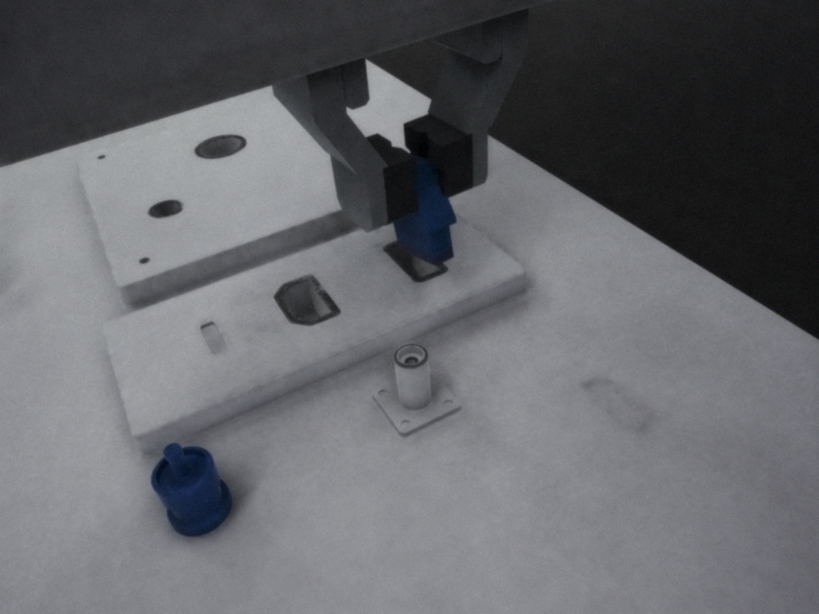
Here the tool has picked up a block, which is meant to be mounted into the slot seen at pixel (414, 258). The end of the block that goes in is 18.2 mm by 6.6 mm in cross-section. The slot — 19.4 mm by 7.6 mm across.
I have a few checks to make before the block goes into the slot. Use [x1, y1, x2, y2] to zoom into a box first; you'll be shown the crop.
[270, 170, 480, 380]
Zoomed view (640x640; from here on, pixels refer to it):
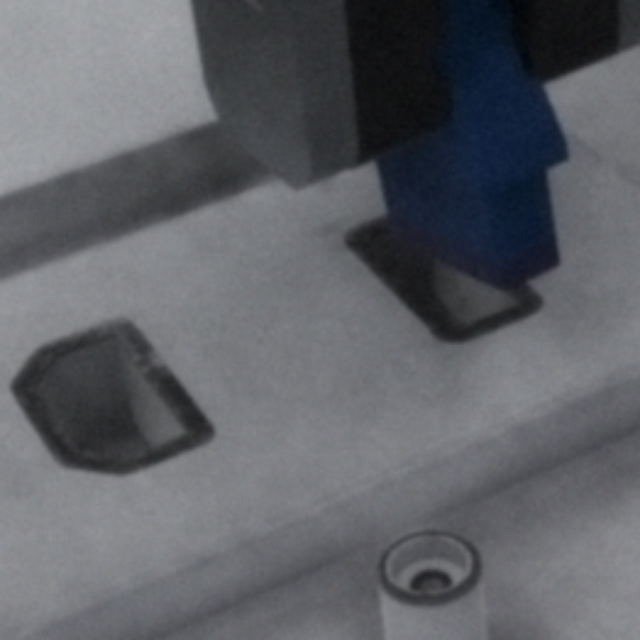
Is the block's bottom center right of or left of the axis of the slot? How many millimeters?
right, 3.4 mm
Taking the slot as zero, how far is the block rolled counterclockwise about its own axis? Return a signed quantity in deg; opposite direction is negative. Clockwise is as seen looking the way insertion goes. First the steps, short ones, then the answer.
Across its bottom, its midline runs from (446, 265) to (502, 238)
Matched to the slot, that would run from (444, 264) to (505, 239)
So it's rolled about 7° counterclockwise
Final answer: 7
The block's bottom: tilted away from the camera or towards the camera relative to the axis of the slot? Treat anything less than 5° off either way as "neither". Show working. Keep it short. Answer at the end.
If it were straight, the block would be seen about 55° from end-on
It's seen about 64° from end-on
Its back end leans 64 - 55 = 9° away from the camera, so its bottom points towards the camera
Final answer: towards
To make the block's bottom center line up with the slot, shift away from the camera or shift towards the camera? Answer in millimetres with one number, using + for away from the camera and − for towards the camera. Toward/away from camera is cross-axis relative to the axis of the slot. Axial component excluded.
14.7
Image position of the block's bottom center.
(474, 252)
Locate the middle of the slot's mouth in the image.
(441, 268)
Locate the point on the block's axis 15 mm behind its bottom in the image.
(446, 102)
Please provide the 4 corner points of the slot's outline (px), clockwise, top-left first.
(364, 237), (427, 212), (522, 302), (456, 329)
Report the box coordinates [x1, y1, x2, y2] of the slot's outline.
[364, 212, 522, 329]
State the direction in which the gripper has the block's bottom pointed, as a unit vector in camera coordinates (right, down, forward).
[0.18, 0.85, 0.50]
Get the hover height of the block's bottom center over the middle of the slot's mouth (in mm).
12.0 mm
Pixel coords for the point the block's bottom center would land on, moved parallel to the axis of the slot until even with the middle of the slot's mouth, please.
(483, 354)
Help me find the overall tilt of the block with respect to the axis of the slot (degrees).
11°
